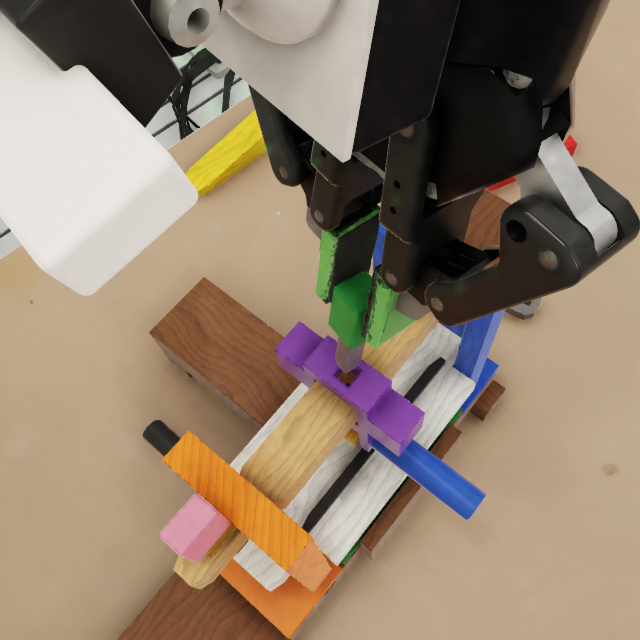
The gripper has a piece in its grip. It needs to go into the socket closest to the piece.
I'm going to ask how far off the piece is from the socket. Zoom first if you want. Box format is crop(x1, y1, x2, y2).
crop(290, 310, 390, 410)
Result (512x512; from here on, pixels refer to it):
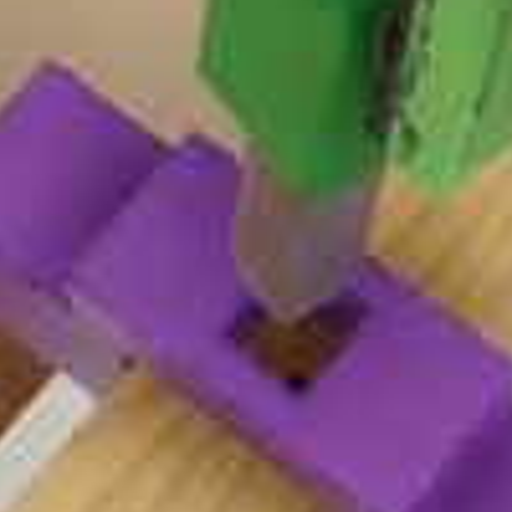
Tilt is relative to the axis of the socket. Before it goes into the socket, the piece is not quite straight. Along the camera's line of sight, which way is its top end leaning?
Away from the camera
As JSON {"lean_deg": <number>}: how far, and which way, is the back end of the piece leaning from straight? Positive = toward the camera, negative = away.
{"lean_deg": -10}
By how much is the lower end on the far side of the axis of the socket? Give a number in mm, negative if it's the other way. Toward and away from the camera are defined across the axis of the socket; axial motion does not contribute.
-0.7
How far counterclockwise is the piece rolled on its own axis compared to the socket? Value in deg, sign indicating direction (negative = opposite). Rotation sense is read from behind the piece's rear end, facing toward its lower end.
-16
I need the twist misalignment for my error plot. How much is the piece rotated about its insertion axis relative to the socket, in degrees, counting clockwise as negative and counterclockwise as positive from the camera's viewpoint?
-16°
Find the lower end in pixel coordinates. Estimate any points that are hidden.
[287, 292]
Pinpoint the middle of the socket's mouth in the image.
[289, 321]
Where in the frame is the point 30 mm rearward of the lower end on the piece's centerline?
[331, 82]
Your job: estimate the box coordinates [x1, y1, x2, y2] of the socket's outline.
[212, 249, 367, 394]
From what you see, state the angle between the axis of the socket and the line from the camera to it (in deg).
21°
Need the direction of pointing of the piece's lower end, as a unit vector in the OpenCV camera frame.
[-0.08, 0.59, 0.81]
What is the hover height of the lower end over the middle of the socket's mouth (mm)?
8.3 mm
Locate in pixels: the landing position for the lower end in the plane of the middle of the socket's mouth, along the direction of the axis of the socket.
[291, 328]
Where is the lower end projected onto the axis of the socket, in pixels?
[285, 284]
